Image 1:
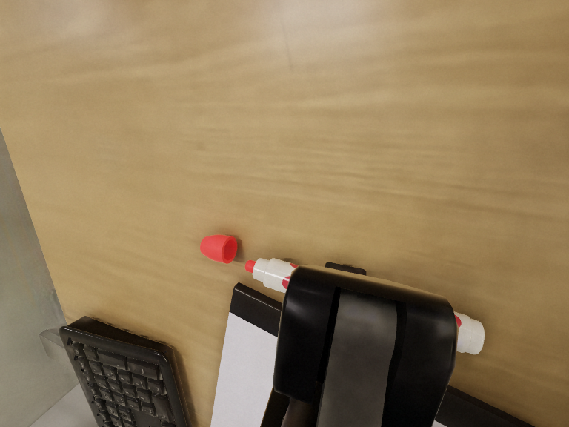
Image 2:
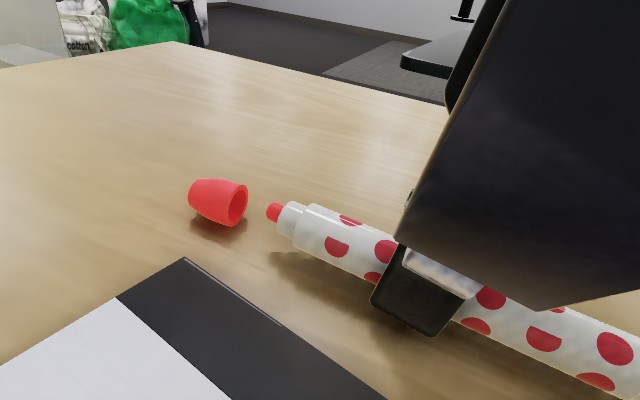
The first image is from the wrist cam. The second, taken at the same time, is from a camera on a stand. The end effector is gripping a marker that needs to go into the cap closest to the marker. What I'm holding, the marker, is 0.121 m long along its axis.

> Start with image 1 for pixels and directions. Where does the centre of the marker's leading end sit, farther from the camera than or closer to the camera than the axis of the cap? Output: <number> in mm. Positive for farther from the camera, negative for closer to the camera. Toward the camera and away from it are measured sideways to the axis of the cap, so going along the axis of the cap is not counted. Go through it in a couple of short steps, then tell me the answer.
Image 1: leading end at (246, 264), cap at (229, 250)
Image 2: leading end at (269, 209), cap at (237, 205)
Let g be the gap along the axis, d the offset away from image 1's camera, and s the offset downward in image 1
s ≈ 6.8 mm
In image 1 it looks 11.6 mm out along the axis: 0.85 g + 0.53 d - 0.01 s = 11.6
In image 2 it looks -2.3 mm across the axis (down is positive): 0.99 d + 0.1 s = -2.3
Solving: g = 15.6 mm, d = -3.0 mm
So: -3.0
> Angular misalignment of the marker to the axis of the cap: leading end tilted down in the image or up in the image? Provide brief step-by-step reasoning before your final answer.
Leading end at (246, 264)
50 mm back along its center line: (327, 290)
If it were straight, that would be at (328, 282)
The difference has a component of 8.5 px down in the image
At about 1.92 px/mm, that's 8.5 / 1.92 = 4.4 mm
Its back end leans asin(4.4 / 50) = 5° that way, so its leading end points up in the image
So: Up
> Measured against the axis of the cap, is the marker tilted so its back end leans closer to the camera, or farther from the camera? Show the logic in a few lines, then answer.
If it were straight, the marker would be seen about 62° from end-on
It's seen about 67° from end-on
Its back end leans 67 - 62 = 5° farther from the camera, so its leading end points closer to the camera
So: Farther
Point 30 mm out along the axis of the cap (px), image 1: (272, 258)
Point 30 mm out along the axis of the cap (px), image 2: (307, 228)
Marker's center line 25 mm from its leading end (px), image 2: (329, 235)
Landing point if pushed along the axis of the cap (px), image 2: (231, 197)
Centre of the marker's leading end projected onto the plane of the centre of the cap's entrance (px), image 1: (224, 260)
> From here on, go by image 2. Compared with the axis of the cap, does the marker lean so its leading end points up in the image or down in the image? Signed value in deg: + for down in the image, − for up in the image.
-6
